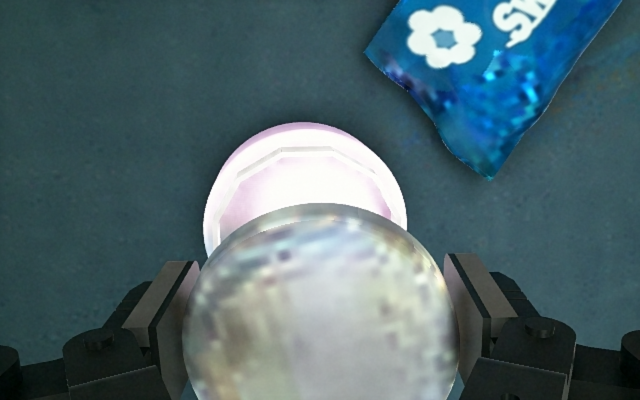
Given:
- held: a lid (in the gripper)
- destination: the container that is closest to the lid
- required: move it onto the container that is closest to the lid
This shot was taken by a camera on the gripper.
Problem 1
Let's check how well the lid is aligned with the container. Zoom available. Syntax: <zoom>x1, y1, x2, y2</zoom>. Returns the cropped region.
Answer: <zoom>150, 20, 530, 400</zoom>
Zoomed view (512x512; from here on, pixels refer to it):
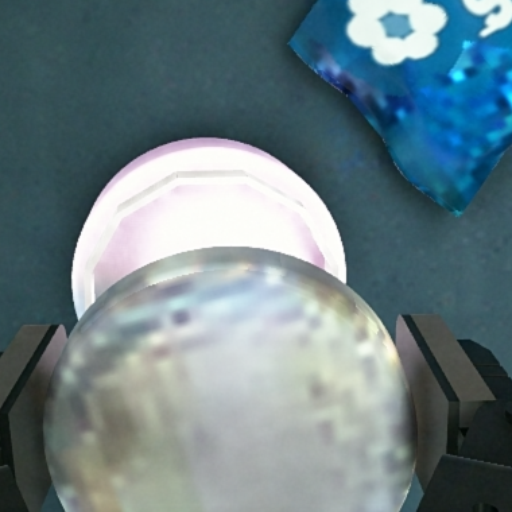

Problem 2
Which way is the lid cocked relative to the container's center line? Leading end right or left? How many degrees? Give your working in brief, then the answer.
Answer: Leading end at (230, 416)
10 mm back along its center line: (230, 447)
If it were straight, that would be at (236, 445)
The difference has a component of 6.3 px left
At about 6.38 px/mm, that's 6.3 / 6.38 = 1.0 mm
Its back end leans asin(1.0 / 10) = 6° that way, so its leading end points right
Final answer: 6 degrees right

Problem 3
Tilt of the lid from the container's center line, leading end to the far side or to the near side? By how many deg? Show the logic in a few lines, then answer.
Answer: If it were straight, the lid would be seen about 27° from end-on
It's seen about 28° from end-on
Its back end leans 28 - 27 = 1° to the far side, so its leading end points to the near side
Final answer: 1 degree to the near side

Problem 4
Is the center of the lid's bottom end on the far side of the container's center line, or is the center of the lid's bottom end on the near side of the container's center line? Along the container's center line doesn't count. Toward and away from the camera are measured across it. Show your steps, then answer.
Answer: Leading end at (230, 416), container at (213, 302)
Gap along the axis ≈ 36.5 mm
Pushed straight on, it lands at (214, 337)
Its miss has a component of 33.5 px to the far side
Scale that way ≈ 4.5 px/mm
Offset = 33.5 / 4.5 = 7.4 mm
Final answer: Far side
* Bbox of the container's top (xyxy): [82, 176, 338, 419]
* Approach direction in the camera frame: [-0.09, -0.26, 0.96]
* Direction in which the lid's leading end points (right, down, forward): [0.00, -0.29, 0.96]
